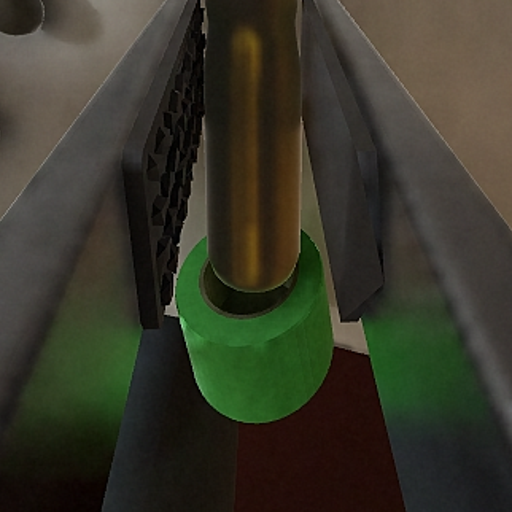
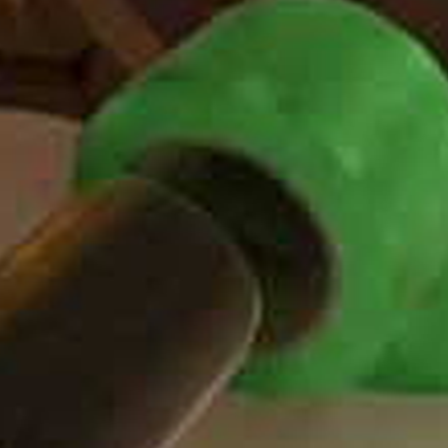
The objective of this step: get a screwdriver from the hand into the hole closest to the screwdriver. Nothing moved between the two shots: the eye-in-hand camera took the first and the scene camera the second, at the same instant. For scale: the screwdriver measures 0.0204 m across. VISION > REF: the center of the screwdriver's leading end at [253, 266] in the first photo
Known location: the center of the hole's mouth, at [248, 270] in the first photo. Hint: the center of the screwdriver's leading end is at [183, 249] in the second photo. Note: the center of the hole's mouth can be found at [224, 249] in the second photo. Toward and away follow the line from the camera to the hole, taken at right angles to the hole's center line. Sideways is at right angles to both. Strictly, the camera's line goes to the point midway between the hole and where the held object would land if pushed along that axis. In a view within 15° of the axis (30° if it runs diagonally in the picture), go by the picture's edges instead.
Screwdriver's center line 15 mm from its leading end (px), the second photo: [72, 362]
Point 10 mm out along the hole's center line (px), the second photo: [165, 311]
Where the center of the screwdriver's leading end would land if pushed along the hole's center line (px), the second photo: [202, 231]
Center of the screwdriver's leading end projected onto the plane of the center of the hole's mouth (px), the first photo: [256, 277]
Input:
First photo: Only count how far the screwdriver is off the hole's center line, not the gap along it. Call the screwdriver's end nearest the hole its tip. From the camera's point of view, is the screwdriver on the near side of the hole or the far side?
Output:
The near side.
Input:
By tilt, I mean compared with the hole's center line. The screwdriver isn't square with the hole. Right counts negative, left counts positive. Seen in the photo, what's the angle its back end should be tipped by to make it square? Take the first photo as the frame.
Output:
9°
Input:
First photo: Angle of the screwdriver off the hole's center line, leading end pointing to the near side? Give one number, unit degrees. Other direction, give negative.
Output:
5
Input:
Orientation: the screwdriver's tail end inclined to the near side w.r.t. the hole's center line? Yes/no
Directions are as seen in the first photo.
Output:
No
